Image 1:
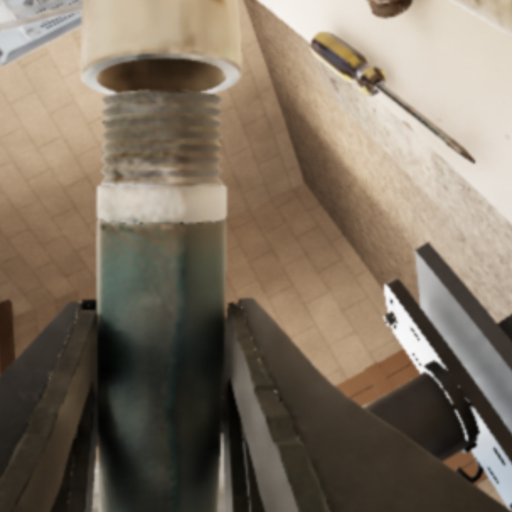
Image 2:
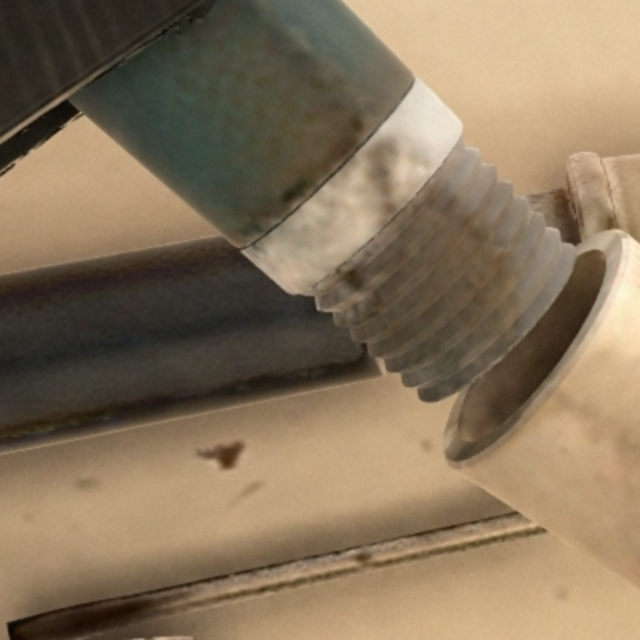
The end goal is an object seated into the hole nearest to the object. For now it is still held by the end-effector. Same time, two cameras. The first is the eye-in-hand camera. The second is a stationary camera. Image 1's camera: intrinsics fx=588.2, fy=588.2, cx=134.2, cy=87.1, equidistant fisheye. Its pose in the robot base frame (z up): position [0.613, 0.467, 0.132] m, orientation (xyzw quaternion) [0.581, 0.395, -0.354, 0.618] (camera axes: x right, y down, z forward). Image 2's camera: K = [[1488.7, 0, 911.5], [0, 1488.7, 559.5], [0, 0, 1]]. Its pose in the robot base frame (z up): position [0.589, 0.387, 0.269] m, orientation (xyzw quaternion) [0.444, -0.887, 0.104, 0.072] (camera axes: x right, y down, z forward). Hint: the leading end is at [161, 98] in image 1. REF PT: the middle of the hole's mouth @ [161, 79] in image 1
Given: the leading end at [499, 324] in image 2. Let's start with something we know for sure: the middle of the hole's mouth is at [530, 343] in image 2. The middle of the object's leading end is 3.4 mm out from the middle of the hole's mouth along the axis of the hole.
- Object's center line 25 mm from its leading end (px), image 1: [161, 249]
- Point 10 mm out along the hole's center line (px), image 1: [162, 137]
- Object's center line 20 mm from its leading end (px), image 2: [326, 160]
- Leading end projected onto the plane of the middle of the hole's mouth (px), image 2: [529, 345]
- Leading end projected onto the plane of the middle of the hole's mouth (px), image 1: [161, 79]
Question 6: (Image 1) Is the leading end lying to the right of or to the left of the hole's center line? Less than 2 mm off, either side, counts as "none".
none
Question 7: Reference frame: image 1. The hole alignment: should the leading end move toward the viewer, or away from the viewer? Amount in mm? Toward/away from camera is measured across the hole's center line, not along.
Away, 0.2 mm
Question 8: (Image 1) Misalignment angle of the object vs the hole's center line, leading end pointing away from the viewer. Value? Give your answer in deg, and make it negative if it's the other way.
-7.5
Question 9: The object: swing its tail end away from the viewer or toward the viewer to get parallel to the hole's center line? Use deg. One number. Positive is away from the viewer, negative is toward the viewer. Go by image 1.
-7.5
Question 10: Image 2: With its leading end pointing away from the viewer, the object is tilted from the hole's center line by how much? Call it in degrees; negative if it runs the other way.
0.0
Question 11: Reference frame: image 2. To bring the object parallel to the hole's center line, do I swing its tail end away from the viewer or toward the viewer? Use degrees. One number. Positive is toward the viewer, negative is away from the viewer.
0.0
